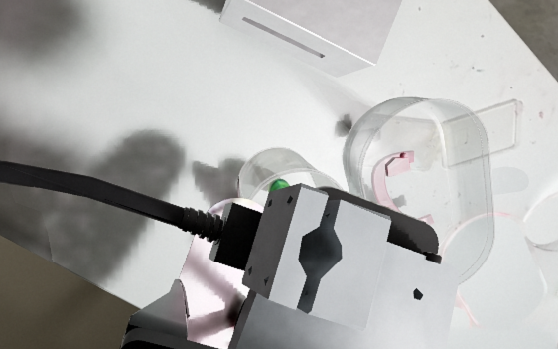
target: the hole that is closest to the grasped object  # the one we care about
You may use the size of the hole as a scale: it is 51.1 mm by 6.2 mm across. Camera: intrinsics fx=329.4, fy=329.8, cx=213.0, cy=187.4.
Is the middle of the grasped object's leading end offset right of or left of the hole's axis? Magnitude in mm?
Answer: right, 15 mm
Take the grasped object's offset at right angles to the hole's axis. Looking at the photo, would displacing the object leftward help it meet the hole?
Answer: Yes
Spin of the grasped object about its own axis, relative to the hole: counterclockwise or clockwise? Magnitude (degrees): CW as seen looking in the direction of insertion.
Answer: counterclockwise, 1°
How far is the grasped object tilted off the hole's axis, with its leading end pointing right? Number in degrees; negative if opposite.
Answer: -1
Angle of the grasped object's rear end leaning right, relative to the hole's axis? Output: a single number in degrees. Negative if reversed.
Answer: 1
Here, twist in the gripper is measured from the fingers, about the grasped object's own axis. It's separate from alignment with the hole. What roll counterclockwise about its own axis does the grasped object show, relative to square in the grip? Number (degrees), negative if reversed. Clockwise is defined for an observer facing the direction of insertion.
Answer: -2
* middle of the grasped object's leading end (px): [250, 199]
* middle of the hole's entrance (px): [284, 37]
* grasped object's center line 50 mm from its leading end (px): [221, 279]
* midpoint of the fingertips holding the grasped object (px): [209, 299]
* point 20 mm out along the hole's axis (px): [271, 72]
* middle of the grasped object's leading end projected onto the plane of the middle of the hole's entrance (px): [309, 47]
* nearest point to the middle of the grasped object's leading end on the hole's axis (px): [226, 190]
